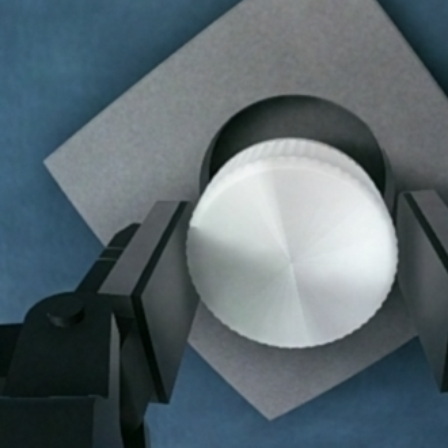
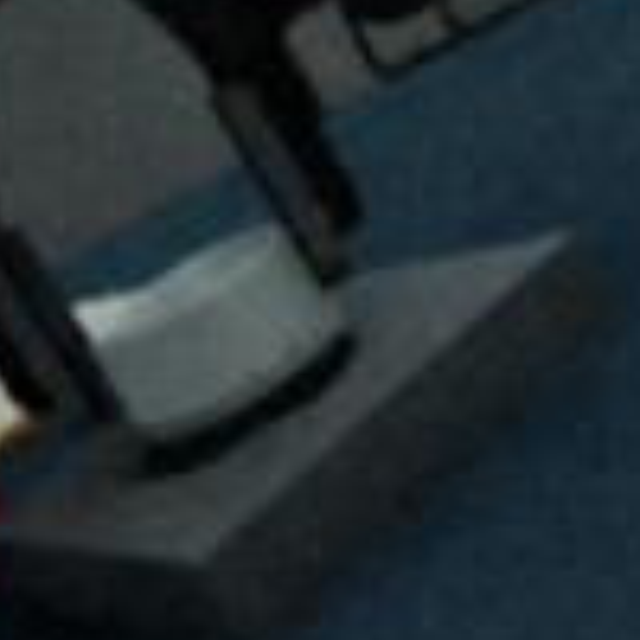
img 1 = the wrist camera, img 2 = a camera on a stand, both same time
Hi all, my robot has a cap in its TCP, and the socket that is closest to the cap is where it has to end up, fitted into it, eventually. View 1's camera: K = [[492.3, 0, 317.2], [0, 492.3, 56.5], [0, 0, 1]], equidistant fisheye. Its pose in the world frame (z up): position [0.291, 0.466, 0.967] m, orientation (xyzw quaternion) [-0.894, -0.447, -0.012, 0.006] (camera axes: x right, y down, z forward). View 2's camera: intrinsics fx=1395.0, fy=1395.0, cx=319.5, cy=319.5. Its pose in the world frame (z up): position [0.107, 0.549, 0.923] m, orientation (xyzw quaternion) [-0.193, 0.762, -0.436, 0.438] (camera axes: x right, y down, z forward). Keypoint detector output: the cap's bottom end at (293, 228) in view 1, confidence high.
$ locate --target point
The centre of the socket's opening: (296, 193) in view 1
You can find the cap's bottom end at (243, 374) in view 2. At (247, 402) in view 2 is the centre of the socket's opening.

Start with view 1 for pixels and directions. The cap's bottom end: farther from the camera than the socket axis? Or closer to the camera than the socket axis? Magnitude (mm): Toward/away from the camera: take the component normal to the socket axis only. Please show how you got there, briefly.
View 1: leading end at (293, 228), socket at (296, 193)
View 2: leading end at (243, 374), socket at (247, 402)
Let g be the gap along the axis, d the offset away from view 1's camera, and s the offset to the right in view 1
s ≈ -0.2 mm
In view 1 it looks 7.8 mm out along the axis: 0.27 g + 0.96 d = 7.8
In view 2 it looks 4.6 mm out along the axis: 0.97 g + 0.25 d + 0.06 s = 4.6
Solving: g = 2.9 mm, d = 7.3 mm
So: farther, 7.3 mm
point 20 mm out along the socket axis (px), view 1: (294, 222)
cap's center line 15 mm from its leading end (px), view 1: (292, 255)
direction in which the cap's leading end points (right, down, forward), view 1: [-0.04, -0.01, 1.00]
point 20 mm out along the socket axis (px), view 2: (186, 305)
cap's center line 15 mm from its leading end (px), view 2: (198, 303)
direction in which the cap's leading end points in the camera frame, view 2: [0.51, 0.83, 0.23]
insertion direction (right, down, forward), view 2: [0.50, 0.83, 0.24]
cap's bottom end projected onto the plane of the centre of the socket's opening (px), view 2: (252, 387)
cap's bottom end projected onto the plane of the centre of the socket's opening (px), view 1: (293, 223)
